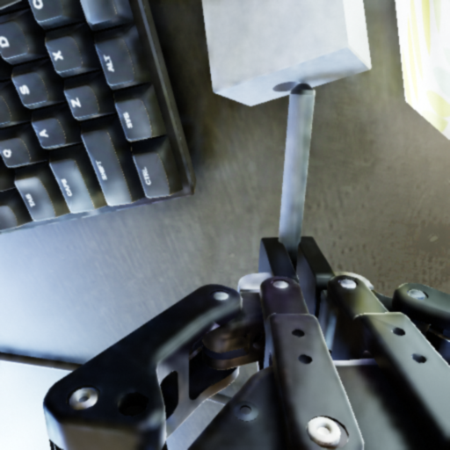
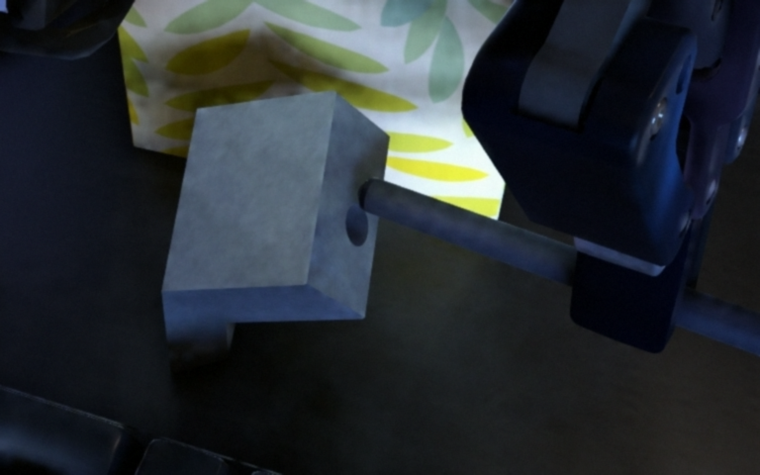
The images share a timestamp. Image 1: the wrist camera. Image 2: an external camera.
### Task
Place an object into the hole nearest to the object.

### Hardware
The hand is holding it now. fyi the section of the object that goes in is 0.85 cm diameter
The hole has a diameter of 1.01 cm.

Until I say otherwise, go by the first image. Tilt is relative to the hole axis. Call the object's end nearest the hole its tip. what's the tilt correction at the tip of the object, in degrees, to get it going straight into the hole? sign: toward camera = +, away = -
-19°
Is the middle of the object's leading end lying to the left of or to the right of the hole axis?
right
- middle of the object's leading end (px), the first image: (303, 82)
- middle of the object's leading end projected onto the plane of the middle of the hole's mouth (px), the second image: (354, 191)
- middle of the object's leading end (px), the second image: (360, 190)
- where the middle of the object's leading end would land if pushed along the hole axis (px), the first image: (302, 78)
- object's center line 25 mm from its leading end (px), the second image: (454, 224)
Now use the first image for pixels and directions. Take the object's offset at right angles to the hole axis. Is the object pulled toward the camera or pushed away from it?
pulled
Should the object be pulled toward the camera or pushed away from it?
pushed
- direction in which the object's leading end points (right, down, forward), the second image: [-0.86, -0.32, 0.40]
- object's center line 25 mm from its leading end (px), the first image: (296, 156)
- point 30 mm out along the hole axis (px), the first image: (297, 170)
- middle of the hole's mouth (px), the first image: (286, 86)
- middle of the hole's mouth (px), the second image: (357, 225)
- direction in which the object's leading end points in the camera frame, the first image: [0.03, -0.94, -0.34]
